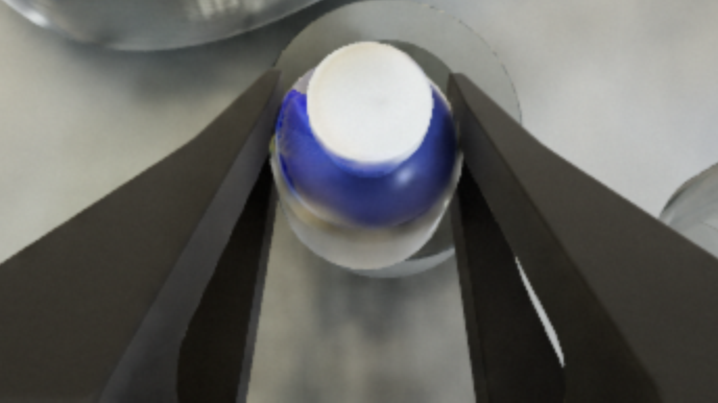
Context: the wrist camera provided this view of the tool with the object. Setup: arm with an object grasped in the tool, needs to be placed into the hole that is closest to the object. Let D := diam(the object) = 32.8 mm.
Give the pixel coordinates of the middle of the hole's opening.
(391, 112)

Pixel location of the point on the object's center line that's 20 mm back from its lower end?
(368, 133)

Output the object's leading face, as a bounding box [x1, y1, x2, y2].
[278, 94, 448, 268]

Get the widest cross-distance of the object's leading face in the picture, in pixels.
176 px

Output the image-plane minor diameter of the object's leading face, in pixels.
170 px

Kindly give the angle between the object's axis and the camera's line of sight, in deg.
18 deg

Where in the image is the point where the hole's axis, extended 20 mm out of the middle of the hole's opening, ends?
(397, 80)

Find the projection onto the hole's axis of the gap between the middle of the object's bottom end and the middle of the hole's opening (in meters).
0.0196 m

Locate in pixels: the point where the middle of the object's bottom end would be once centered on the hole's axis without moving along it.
(397, 80)

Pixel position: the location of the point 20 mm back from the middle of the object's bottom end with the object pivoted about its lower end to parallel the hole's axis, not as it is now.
(367, 142)

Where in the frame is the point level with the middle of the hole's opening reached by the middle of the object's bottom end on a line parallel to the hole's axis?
(361, 196)

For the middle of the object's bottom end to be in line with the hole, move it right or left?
Right

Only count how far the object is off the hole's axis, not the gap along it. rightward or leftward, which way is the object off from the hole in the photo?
leftward

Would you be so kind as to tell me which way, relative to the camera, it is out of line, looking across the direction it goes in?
Toward the camera

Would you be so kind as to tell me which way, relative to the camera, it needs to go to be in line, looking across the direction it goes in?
Away from the camera

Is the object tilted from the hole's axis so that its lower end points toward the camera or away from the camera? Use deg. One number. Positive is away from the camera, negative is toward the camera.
-5

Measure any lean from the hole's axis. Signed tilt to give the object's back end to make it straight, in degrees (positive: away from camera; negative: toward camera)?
-5°
